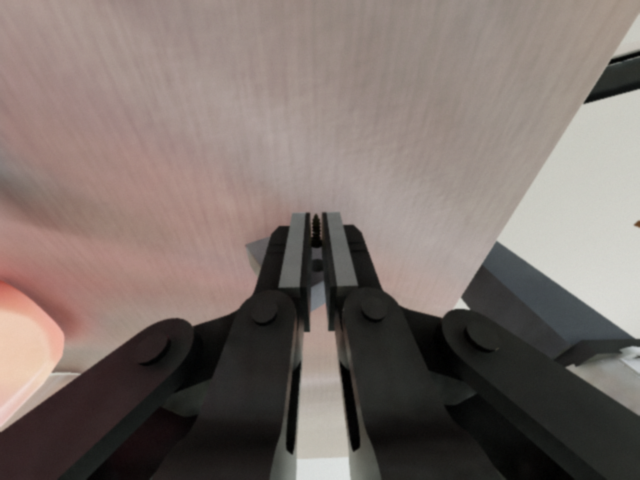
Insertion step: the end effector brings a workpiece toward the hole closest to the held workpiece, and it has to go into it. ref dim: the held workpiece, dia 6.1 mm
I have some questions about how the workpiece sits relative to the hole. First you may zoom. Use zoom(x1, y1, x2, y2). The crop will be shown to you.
zoom(260, 170, 400, 310)
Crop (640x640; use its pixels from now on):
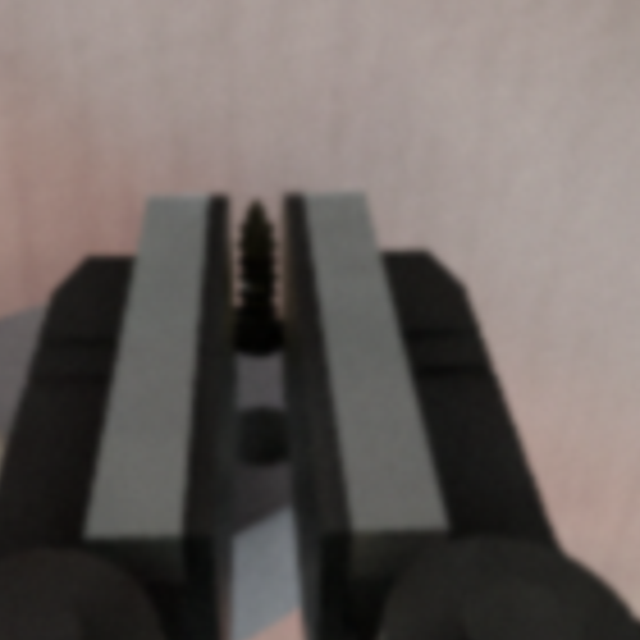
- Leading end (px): (259, 345)
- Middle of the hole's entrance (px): (261, 435)
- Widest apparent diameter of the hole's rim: 91 px
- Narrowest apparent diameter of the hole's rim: 60 px
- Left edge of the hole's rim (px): (216, 435)
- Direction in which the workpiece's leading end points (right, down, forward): [0.01, 0.86, 0.51]
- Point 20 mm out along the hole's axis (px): (260, 278)
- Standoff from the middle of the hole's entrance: 0.0159 m
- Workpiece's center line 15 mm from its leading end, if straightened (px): (258, 200)
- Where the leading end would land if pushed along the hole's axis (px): (259, 470)
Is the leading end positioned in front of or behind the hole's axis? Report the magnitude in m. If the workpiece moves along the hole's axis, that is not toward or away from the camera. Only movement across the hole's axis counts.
In front, 0.0054 m
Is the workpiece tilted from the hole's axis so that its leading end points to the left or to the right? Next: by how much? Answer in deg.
Right, 1°
